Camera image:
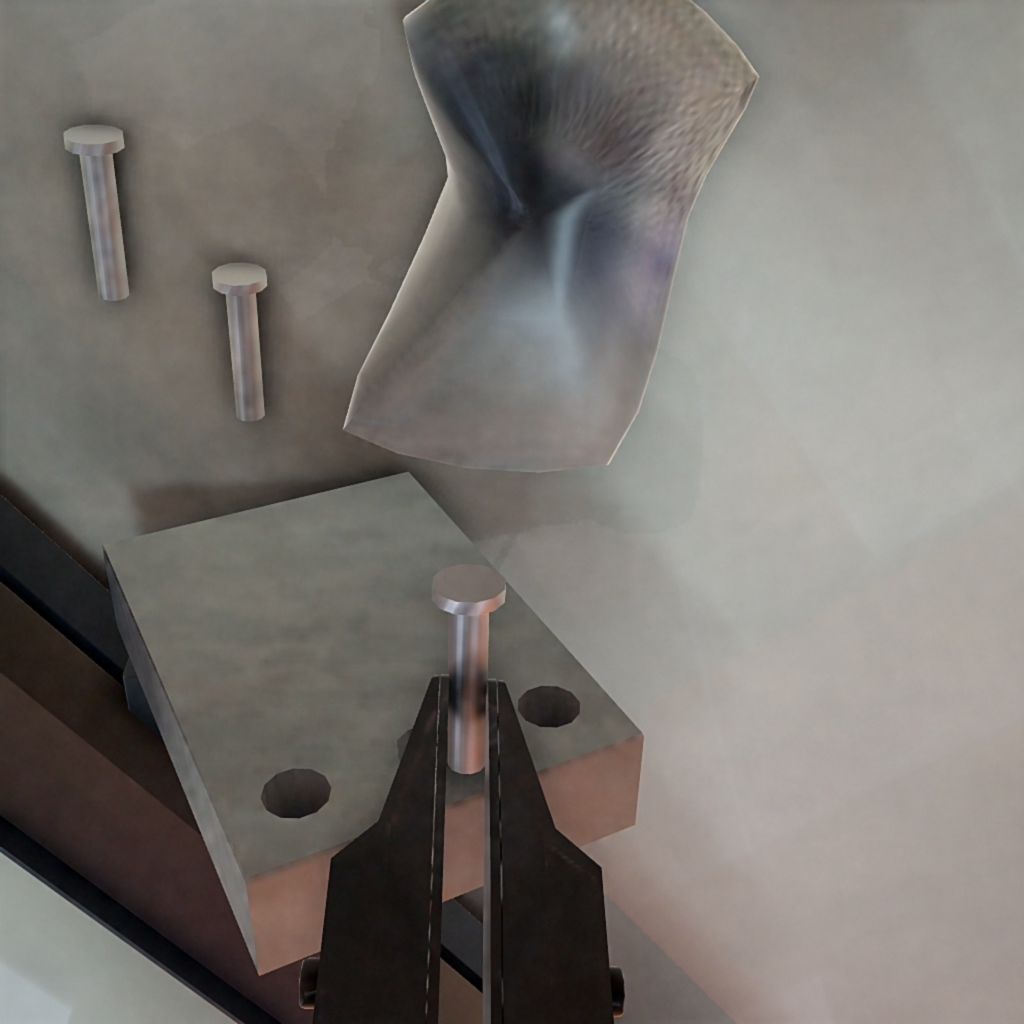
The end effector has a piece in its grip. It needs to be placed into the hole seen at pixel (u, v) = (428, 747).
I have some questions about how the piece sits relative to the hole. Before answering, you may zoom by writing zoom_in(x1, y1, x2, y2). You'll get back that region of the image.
zoom_in(280, 530, 640, 890)
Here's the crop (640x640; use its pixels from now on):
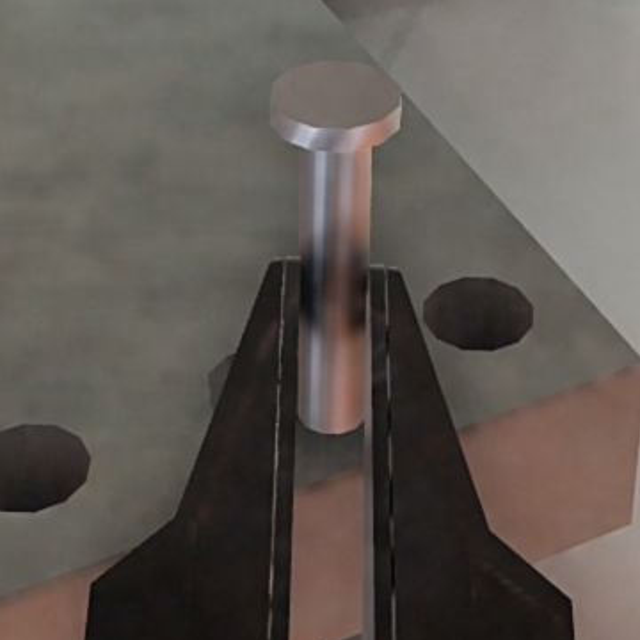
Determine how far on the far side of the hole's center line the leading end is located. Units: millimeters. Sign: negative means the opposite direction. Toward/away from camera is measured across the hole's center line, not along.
-6
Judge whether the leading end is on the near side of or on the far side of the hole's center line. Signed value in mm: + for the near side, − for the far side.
+6
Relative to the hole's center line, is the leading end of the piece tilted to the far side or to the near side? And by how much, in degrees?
near side, 4 deg
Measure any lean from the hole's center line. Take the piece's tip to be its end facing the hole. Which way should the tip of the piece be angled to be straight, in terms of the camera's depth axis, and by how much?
Away from the camera, 4°
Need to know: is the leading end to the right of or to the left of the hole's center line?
right
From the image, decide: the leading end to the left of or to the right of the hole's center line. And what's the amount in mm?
right, 6 mm
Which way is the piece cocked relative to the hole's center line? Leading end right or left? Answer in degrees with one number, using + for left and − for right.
+1
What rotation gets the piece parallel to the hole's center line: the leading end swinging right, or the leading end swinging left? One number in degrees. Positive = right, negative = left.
+1
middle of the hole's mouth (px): [263, 386]
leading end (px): [332, 411]
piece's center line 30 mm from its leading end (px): [336, 93]
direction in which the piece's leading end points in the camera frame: [-0.03, 0.88, 0.47]
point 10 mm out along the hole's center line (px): [261, 294]
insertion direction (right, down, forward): [-0.02, 0.85, 0.53]
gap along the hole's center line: 2 mm
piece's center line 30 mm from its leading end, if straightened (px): [331, 109]
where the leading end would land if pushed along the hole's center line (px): [332, 433]
